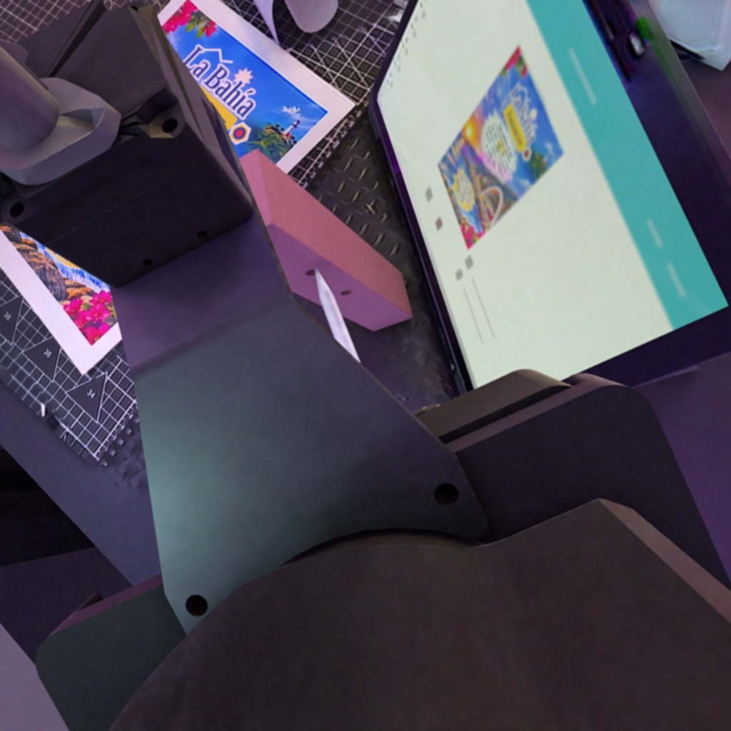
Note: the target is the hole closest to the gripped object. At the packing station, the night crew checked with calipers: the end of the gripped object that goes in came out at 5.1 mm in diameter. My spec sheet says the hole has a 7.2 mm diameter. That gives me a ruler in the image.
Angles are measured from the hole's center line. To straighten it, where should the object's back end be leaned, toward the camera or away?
It should be leaned away from the camera.
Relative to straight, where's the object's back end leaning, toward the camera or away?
It's leaning toward the camera.
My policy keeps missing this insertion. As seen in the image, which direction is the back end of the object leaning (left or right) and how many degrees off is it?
Right, 6 degrees
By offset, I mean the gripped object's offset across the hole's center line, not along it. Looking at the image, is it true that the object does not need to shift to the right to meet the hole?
Yes
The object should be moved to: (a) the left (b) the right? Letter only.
a
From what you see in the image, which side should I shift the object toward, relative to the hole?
The left
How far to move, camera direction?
9.2 mm away from the camera.
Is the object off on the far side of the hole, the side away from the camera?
No
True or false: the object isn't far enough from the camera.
True
